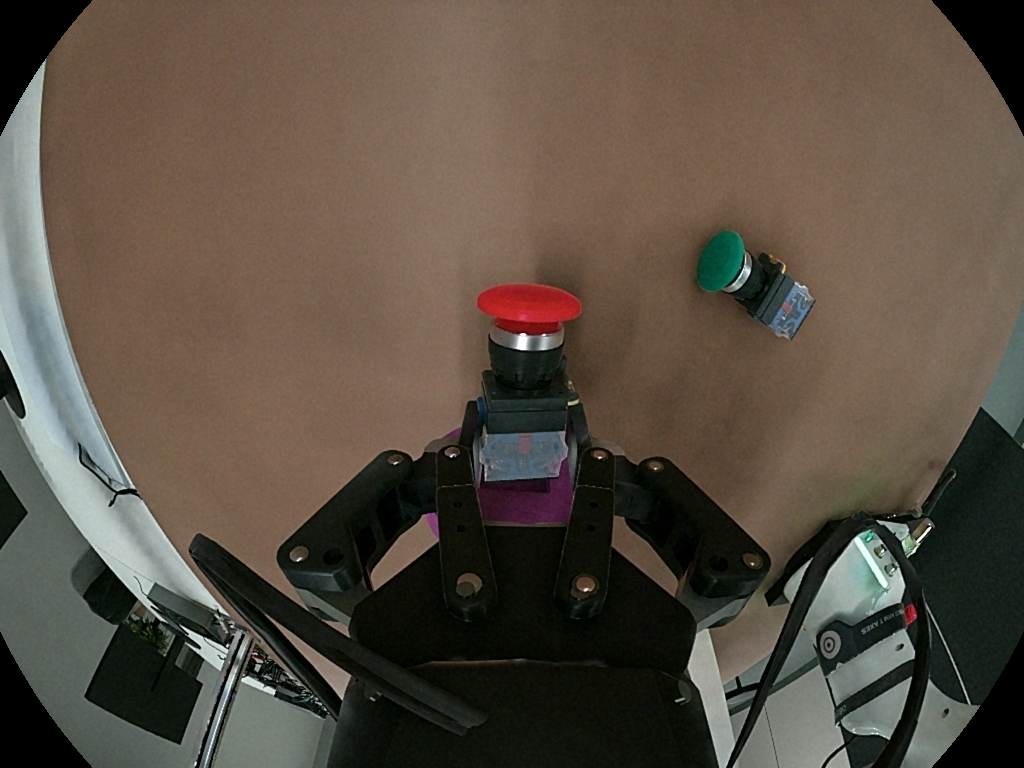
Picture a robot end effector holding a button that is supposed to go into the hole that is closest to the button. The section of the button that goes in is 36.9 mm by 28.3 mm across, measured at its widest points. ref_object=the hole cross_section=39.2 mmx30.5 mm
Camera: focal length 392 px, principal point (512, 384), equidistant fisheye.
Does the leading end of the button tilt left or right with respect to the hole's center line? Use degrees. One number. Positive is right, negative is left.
+0.4
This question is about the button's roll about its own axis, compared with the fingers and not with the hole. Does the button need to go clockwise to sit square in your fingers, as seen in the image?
Yes
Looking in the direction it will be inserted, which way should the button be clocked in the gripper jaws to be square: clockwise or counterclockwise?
Clockwise
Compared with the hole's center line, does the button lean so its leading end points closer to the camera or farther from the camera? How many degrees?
4.3° closer
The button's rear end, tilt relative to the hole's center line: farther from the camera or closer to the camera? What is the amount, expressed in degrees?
4.3° farther
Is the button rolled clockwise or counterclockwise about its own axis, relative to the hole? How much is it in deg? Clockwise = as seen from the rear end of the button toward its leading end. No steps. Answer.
11.0° counterclockwise
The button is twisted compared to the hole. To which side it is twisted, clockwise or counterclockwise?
Counterclockwise
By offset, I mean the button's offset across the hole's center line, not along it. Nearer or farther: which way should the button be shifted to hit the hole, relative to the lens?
Farther
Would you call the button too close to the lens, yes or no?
Yes
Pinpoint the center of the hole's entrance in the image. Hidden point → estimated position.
(514, 471)
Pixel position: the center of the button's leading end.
(516, 463)
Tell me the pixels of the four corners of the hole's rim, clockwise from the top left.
(482, 451), (548, 456), (550, 493), (477, 488)
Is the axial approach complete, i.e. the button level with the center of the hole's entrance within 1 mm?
no
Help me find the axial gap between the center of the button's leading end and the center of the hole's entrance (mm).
30.0
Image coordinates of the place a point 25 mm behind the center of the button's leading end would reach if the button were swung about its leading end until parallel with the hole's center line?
(520, 419)
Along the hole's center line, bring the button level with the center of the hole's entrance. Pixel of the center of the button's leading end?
(512, 506)
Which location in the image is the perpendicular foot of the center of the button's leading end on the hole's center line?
(518, 429)
